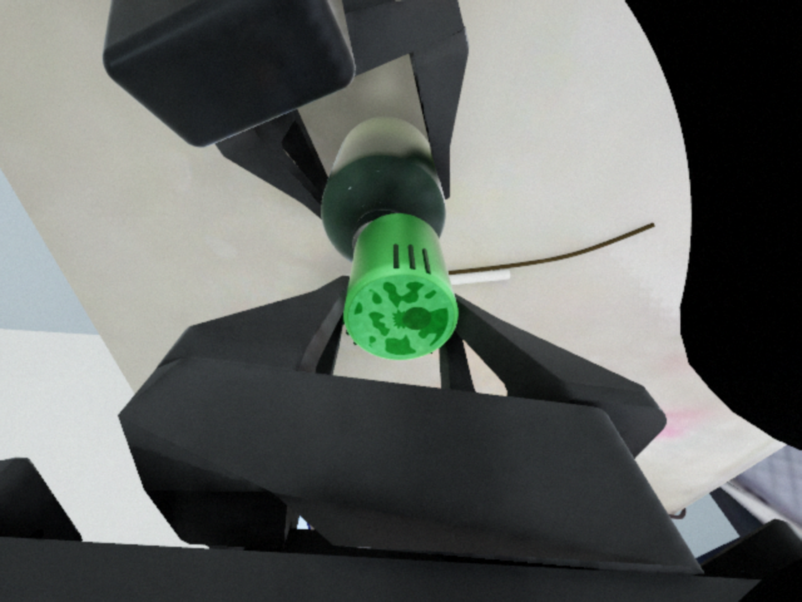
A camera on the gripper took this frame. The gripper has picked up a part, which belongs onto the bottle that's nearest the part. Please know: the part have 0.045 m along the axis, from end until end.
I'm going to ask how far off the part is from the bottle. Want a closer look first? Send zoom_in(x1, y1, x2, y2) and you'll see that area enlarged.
zoom_in(280, 180, 490, 390)
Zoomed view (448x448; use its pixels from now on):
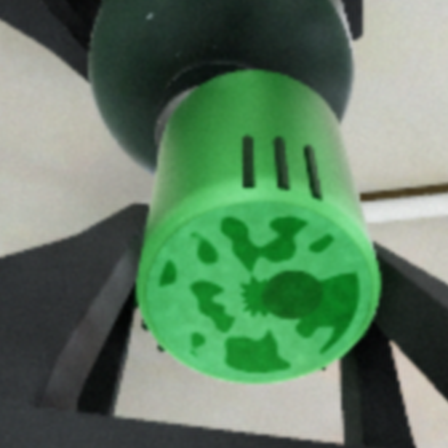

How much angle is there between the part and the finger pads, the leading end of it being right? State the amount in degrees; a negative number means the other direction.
0

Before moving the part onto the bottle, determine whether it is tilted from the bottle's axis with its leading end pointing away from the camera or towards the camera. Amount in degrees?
5° away

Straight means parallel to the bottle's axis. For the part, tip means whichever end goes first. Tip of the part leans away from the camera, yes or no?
Yes
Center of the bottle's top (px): (218, 144)
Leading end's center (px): (252, 158)
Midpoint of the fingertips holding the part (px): (248, 253)
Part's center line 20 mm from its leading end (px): (255, 211)
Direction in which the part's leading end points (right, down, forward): [-0.03, -0.57, 0.82]
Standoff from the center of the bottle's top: 3 mm
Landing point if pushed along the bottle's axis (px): (252, 151)
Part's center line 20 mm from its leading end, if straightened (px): (253, 218)
